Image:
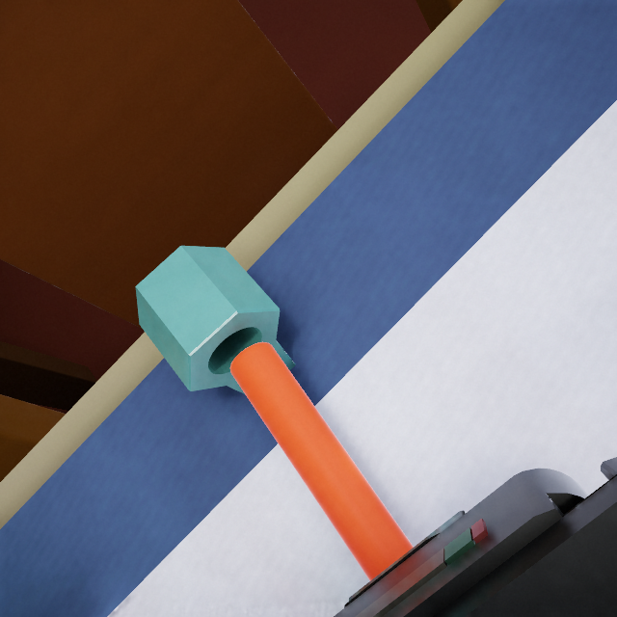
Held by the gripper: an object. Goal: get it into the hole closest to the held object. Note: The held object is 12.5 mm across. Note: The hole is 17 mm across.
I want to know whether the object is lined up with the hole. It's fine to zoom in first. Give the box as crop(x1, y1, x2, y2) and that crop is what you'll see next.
crop(180, 270, 440, 530)
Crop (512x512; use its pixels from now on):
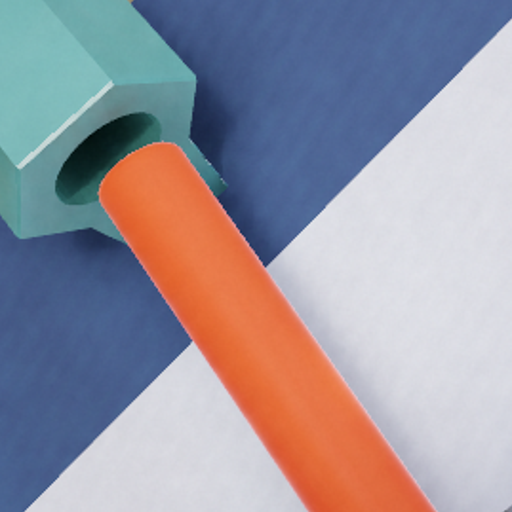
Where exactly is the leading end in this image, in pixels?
[137, 170]
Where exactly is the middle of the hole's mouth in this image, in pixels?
[109, 159]
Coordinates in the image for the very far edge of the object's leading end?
[149, 185]
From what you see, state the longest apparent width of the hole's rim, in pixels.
127 px
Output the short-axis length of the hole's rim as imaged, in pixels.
60 px
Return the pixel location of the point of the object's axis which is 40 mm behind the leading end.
[311, 422]
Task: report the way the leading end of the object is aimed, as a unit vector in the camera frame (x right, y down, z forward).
[-0.55, -0.72, 0.42]
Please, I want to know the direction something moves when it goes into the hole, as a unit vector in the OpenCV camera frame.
[-0.60, -0.65, 0.46]
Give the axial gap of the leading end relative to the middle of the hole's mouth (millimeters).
5.8 mm
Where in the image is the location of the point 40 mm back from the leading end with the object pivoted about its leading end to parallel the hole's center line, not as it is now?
[330, 402]
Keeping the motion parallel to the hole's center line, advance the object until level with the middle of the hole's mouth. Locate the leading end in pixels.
[112, 140]
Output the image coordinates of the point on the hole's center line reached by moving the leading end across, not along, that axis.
[133, 189]
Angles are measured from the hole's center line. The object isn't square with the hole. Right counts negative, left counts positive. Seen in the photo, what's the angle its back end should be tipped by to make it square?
-5°
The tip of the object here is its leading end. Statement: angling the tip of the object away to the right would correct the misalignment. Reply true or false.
false
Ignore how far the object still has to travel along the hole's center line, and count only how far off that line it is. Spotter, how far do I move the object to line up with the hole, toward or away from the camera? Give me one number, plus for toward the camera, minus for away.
-3.6 mm
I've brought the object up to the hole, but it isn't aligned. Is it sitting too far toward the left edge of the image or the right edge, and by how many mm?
The right edge, 1.9 mm
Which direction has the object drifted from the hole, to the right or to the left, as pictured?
It has drifted to the right.
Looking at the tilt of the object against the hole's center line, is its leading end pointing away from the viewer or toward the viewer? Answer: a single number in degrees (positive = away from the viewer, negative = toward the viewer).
-3
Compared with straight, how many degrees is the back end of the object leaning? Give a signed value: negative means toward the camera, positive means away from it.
+3°
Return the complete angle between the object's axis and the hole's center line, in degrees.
6°
